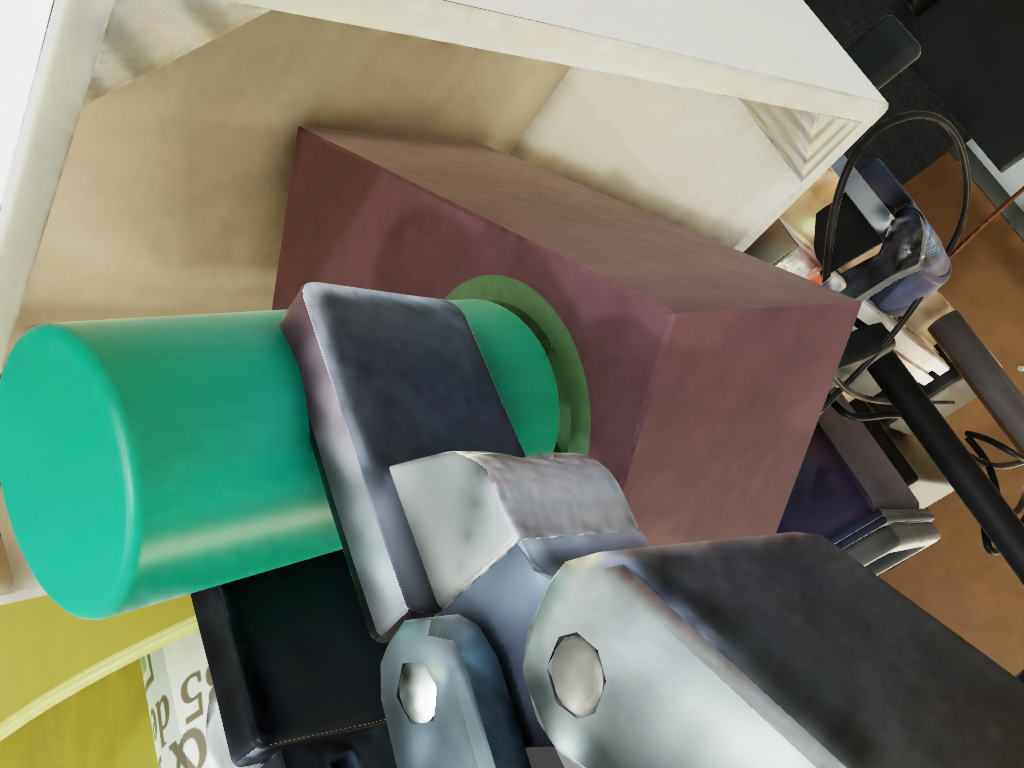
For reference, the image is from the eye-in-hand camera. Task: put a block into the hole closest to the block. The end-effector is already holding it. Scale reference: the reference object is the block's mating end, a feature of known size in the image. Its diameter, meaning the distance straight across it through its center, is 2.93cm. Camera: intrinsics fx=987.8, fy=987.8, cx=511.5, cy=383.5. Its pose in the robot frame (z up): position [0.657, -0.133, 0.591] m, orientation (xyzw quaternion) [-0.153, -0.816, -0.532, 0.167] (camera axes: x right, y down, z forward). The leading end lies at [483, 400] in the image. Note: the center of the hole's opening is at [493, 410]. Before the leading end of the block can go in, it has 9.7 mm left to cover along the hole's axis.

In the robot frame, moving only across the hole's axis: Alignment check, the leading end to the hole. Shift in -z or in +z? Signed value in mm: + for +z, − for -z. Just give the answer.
-3.2
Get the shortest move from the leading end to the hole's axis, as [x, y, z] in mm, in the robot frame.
[5.7, 7.0, -3.2]
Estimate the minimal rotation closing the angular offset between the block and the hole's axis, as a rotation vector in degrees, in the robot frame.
[4, 4, 4]
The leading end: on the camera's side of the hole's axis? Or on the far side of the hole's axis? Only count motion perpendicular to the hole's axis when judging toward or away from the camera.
Camera's side
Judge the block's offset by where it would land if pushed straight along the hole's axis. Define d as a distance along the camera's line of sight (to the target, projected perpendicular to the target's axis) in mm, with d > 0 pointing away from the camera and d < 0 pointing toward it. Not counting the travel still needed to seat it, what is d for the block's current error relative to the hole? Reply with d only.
-9.4
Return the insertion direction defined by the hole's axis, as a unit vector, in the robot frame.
[-0.77, 0.63, 0.00]
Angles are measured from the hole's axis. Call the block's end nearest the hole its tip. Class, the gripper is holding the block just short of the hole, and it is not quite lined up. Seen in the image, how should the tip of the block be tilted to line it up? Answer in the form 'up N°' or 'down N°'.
down 3°
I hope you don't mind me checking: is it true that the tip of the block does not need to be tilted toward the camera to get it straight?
No
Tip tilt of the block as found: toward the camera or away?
As found, the tip is tilted 6° away from the camera.
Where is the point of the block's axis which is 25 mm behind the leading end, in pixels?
[345, 428]
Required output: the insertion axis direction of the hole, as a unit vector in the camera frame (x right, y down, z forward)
[0.74, -0.09, 0.67]
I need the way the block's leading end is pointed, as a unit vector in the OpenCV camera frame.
[0.66, -0.12, 0.74]
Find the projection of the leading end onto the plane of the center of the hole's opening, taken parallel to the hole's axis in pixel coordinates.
[533, 394]
